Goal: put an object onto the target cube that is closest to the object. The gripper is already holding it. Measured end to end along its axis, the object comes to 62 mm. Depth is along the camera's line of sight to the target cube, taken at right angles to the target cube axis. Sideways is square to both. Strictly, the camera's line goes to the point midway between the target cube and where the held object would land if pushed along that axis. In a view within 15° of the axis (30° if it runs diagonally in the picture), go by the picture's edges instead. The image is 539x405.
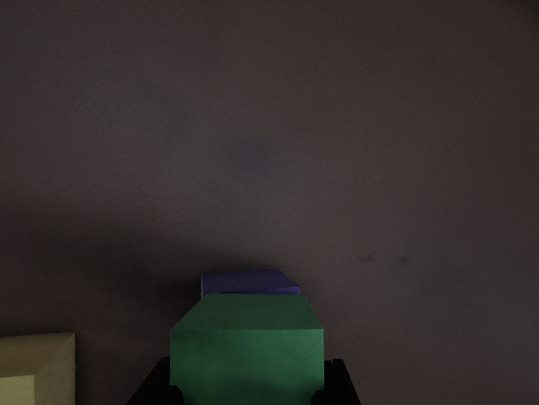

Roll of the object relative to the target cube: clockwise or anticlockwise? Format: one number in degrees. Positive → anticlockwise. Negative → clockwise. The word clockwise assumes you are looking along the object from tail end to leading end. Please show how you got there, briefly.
Across its leading end, its midline runs from (205, 345) to (305, 345)
Matched to the target cube, that would run from (205, 345) to (305, 345)
So it's rolled about 0°
Final answer: 0

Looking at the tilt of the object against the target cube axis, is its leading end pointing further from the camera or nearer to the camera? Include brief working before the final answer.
Leading end at (255, 345)
50 mm back along its center line: (249, 392)
If it were straight, that would be at (277, 394)
The difference has a component of 13.5 px nearer to the camera
At about 2.28 px/mm, that's 13.5 / 2.28 = 5.9 mm
Its tail end leans asin(5.9 / 50) = 7° that way, so its leading end points further from the camera
Final answer: Further

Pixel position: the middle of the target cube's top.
(253, 339)

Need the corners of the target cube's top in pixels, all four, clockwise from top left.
(202, 292), (301, 286), (301, 384), (203, 396)

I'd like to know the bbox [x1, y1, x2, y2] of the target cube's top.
[202, 286, 301, 396]

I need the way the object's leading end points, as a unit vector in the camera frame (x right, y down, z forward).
[0.01, 0.04, 1.00]

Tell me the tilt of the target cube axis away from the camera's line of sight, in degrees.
24 degrees

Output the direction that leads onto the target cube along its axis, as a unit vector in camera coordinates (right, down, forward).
[-0.22, 0.01, 0.97]

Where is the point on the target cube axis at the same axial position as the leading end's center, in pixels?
(256, 345)

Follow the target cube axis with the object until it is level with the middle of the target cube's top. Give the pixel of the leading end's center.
(252, 338)

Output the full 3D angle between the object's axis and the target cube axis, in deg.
14 degrees
